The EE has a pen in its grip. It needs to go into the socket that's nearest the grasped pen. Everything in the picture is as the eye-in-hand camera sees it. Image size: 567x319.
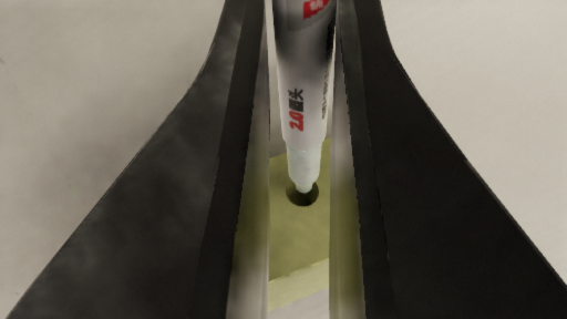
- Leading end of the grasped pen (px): (303,191)
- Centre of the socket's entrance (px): (302,191)
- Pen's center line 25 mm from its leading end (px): (304,149)
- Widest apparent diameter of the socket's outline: 34 px
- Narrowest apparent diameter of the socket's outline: 30 px
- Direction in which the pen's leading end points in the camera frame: [0.03, 0.45, 0.89]
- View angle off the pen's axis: 24 degrees
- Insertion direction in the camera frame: [-0.10, 0.45, 0.89]
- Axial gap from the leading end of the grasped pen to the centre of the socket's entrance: 0.1 cm
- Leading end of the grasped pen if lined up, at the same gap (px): (302,190)
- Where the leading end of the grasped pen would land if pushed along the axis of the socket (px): (303,192)
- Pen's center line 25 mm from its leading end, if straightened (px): (317,148)
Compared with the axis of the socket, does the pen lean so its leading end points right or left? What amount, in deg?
7 degrees right
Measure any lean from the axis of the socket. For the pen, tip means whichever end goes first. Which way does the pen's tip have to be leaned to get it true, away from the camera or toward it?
Toward
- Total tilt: 7 degrees
